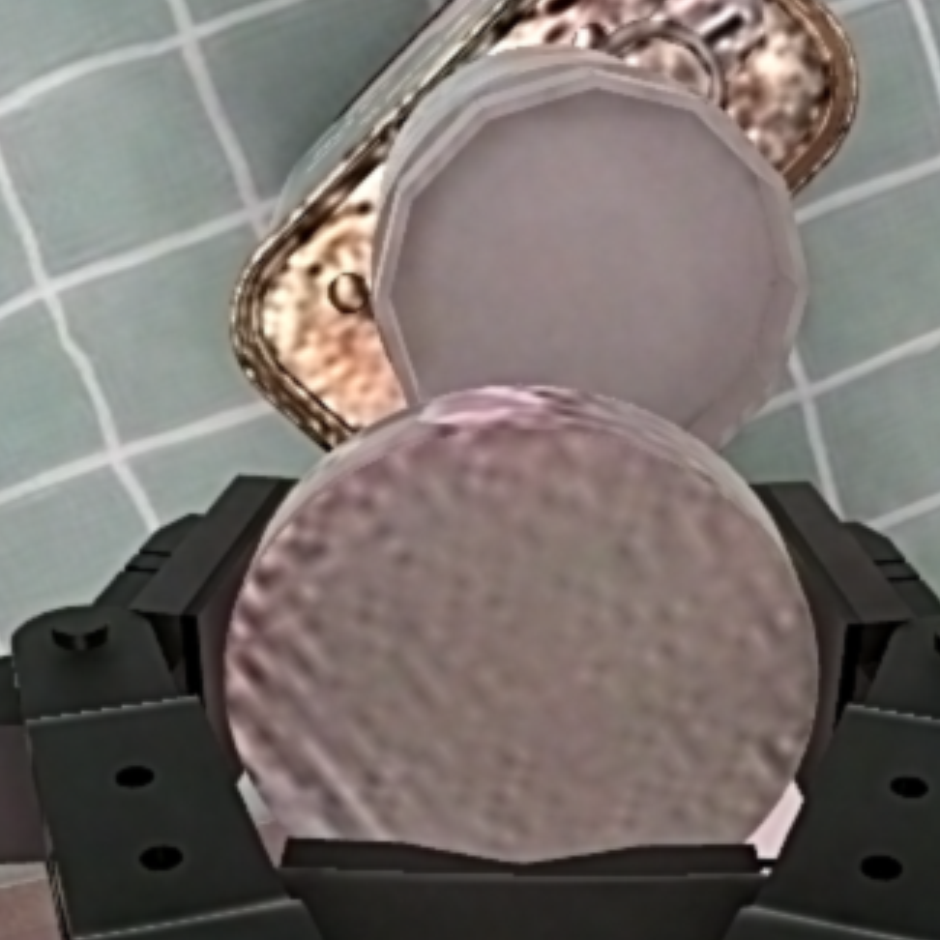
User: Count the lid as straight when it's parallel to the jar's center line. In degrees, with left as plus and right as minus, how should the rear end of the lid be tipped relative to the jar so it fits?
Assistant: -6°
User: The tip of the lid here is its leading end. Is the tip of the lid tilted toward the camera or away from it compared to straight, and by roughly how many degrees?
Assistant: Away from the camera, 3°
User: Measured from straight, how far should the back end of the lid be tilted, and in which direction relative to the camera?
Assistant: 3°, away from the camera
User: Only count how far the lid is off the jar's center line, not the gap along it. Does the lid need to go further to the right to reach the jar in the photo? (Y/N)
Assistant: Y
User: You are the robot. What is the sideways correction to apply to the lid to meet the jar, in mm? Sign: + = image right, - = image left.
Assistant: +19.5 mm
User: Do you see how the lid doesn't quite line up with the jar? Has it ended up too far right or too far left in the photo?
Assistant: It's ended up too far left.
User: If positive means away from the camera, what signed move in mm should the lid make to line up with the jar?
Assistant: -22.2 mm
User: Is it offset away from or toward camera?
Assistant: Away
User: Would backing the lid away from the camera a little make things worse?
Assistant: Yes
